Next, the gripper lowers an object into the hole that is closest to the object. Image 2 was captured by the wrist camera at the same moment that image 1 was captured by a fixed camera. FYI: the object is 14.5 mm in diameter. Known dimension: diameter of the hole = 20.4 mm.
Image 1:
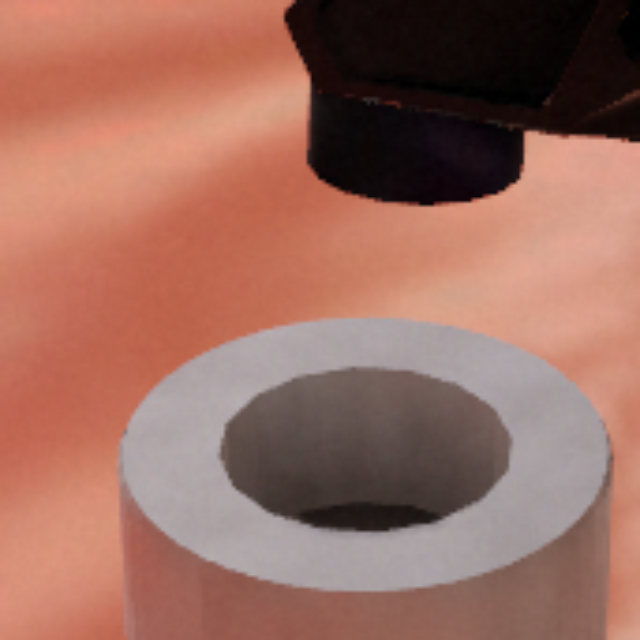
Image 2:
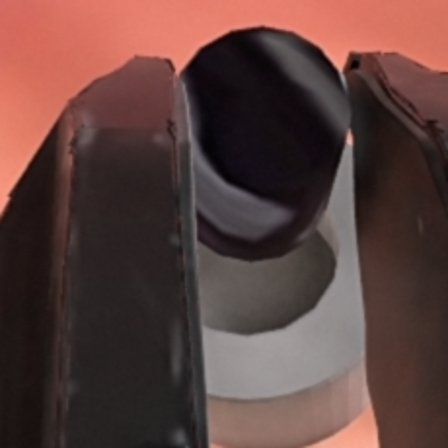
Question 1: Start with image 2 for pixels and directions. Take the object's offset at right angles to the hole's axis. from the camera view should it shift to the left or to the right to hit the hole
to the left
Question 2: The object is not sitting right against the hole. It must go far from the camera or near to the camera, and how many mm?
Far from the camera, by 3.3 mm.
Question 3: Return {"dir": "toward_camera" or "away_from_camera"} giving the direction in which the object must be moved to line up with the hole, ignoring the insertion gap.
{"dir": "away_from_camera"}
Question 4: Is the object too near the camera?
Yes
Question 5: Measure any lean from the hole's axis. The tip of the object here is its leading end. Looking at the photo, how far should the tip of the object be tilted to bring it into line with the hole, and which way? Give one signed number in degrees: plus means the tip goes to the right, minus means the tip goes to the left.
7°
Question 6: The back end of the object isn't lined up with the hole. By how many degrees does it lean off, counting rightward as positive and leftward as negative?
+7°
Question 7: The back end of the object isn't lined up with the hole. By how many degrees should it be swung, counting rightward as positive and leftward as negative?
-7°
